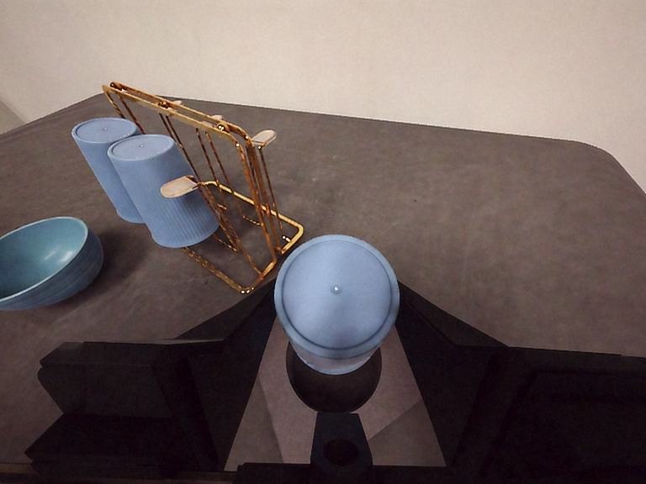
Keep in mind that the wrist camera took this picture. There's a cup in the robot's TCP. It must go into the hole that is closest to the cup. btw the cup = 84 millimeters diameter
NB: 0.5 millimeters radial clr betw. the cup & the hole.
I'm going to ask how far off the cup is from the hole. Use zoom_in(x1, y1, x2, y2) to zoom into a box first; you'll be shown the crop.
zoom_in(220, 160, 520, 460)
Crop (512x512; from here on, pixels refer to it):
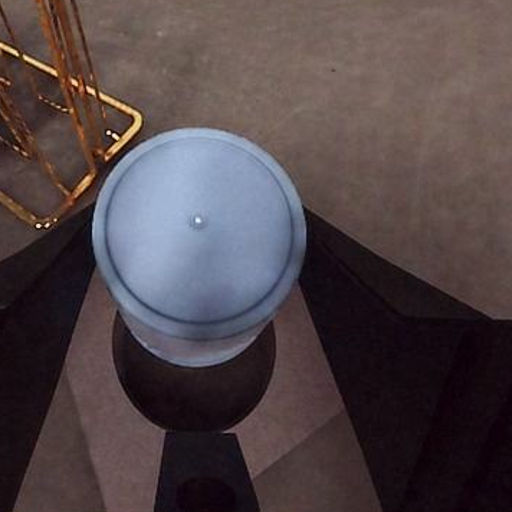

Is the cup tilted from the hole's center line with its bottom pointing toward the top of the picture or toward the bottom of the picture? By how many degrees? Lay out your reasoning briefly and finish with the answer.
Bottom at (194, 273)
50 mm back along its center line: (194, 257)
If it were straight, that would be at (196, 235)
The difference has a component of 21.0 px toward the bottom of the picture
At about 2.35 px/mm, that's 21.0 / 2.35 = 8.9 mm
Its rear end leans asin(8.9 / 50) = 10° that way, so its bottom points toward the top of the picture
Final answer: up, 10°

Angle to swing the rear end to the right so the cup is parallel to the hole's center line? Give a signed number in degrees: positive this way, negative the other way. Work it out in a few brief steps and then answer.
Bottom at (194, 273)
50 mm back along its center line: (194, 257)
If it were straight, that would be at (196, 235)
The difference has a component of 2.2 px to the left
At about 2.43 px/mm, that's 2.2 / 2.43 = 0.9 mm
Its rear end leans asin(0.9 / 50) = 1° that way, so its bottom points to the right
Final answer: +1

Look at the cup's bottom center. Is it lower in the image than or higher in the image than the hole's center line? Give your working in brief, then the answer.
Bottom at (194, 273), hole at (193, 332)
Gap along the axis ≈ 16.9 mm
Pushed straight in, it lands at (193, 282)
Its miss has a component of 49.5 px toward the top of the picture
Scale that way ≈ 1.97 px/mm
Offset = 49.5 / 1.97 = 25.1 mm
Final answer: higher

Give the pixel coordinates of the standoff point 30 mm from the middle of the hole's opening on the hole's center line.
(194, 320)

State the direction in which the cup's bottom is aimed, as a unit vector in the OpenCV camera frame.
[0.04, 0.45, 0.89]

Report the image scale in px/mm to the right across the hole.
1.9
